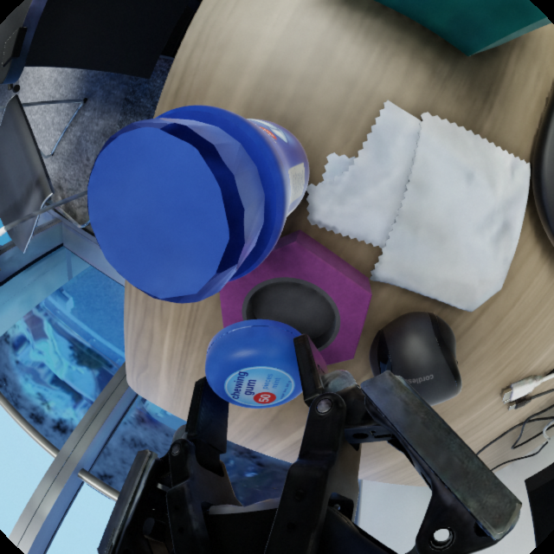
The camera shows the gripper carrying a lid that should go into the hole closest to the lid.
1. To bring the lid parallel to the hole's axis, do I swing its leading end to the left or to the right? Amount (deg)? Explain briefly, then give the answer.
Leading end at [258, 356]
20 mm back along its center line: [259, 386]
If it were straight, that would be at [248, 385]
The difference has a component of 11.3 px to the right
At about 2.09 px/mm, that's 11.3 / 2.09 = 5.4 mm
Its tail end leans asin(5.4 / 20) = 16° that way, so its leading end points to the left
Answer: right, 16°
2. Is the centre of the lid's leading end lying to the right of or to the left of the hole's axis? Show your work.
Leading end at [258, 356], hole at [289, 321]
Gap along the axis ≈ 34.5 mm
Pushed straight in, it lands at [272, 317]
Its miss has a component of 17.7 px to the left
Scale that way ≈ 1.58 px/mm
Offset = 17.7 / 1.58 = 11.2 mm
Answer: left
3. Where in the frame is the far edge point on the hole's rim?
[279, 351]
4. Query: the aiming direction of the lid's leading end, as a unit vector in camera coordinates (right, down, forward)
[-0.08, -0.49, 0.87]
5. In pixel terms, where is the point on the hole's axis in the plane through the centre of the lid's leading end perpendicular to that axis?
[279, 361]
